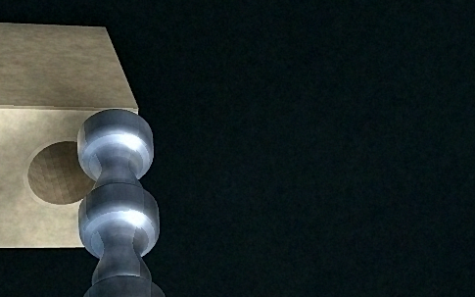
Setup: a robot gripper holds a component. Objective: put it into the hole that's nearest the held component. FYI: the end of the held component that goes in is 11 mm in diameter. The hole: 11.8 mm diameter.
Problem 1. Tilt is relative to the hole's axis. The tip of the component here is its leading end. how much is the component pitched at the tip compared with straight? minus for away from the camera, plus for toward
+4°
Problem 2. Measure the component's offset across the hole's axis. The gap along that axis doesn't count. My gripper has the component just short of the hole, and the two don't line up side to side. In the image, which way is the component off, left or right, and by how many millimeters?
Right, 8.9 mm
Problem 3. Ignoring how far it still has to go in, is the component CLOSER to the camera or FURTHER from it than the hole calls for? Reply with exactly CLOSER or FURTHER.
CLOSER
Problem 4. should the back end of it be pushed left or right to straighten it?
right
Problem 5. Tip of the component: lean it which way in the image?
Left
